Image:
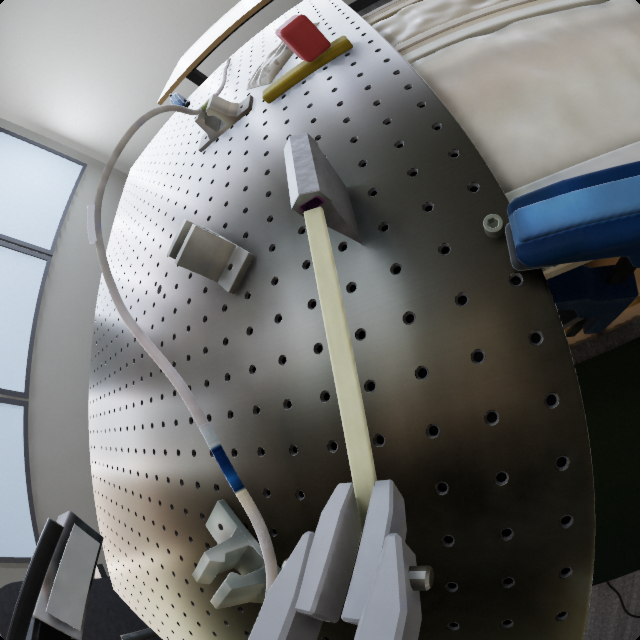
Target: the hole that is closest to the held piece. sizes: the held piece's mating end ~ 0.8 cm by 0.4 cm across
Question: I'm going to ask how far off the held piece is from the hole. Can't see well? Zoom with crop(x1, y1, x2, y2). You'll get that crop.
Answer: crop(250, 180, 350, 280)
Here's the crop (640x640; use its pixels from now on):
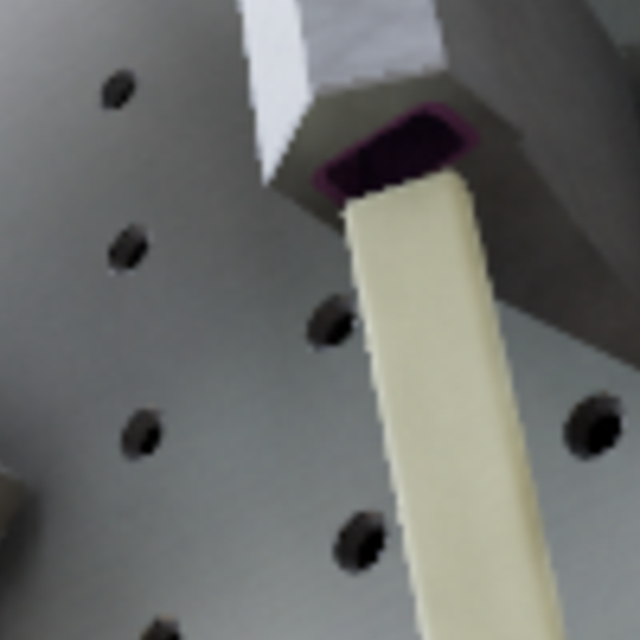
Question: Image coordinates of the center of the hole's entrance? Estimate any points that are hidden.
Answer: (395, 158)
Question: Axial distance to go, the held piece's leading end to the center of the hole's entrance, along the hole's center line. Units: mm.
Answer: 2.9 mm
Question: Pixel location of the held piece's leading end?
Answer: (405, 195)
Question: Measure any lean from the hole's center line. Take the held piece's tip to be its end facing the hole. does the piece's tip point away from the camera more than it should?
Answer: no
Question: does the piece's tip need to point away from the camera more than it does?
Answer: yes
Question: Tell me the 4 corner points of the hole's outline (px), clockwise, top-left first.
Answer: (318, 174), (426, 106), (472, 143), (365, 208)
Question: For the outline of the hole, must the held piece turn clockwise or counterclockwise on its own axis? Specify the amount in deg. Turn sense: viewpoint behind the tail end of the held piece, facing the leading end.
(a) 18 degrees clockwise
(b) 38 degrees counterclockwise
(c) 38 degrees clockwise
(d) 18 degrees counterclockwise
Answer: d
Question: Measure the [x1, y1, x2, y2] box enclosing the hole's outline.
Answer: [318, 106, 472, 208]
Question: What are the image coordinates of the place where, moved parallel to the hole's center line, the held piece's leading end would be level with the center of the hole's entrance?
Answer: (399, 164)
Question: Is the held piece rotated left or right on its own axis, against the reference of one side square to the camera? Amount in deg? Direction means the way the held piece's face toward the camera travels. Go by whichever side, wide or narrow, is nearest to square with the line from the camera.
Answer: Left, 12 degrees
